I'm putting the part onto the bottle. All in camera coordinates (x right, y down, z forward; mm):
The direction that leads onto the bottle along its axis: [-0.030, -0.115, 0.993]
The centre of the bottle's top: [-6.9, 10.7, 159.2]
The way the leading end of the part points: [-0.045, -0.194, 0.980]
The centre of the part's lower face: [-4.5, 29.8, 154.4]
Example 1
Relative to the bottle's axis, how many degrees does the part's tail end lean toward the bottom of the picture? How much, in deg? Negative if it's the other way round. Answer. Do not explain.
5

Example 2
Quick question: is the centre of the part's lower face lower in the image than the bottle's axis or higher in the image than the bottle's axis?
Lower

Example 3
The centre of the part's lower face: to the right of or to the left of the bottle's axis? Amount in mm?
Right, 2 mm

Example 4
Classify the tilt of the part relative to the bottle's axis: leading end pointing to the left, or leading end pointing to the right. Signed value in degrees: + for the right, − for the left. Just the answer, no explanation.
-1
